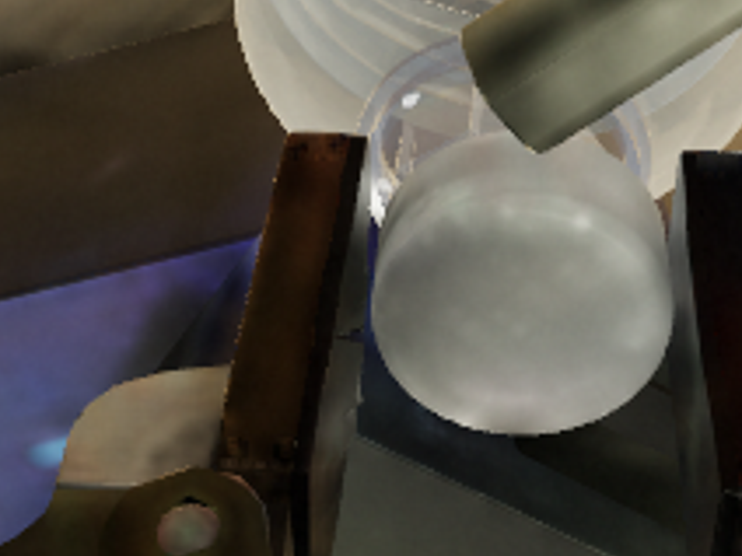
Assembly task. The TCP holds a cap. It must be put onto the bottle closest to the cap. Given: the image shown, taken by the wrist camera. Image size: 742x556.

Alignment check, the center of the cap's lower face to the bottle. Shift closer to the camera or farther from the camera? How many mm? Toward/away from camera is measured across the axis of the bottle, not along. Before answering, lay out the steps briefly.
Leading end at (522, 250), bottle at (494, 220)
Gap along the axis ≈ 8.1 mm
Pushed straight on, it lands at (525, 197)
Its miss has a component of 25.1 px closer to the camera
Scale that way ≈ 8.42 px/mm
Offset = 25.1 / 8.42 = 3.0 mm
So: 3.0 mm farther
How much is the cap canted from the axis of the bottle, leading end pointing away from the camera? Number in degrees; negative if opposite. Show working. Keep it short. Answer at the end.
Leading end at (522, 250)
10 mm back along its center line: (520, 323)
If it were straight, that would be at (518, 323)
The difference has a component of 0.4 px closer to the camera
At about 8.86 px/mm, that's 0.4 / 8.86 = 0.0 mm
Its rear end leans asin(0.0 / 10) = 0° that way
So: 0
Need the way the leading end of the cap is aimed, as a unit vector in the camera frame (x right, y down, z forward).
[0.00, -0.53, 0.85]
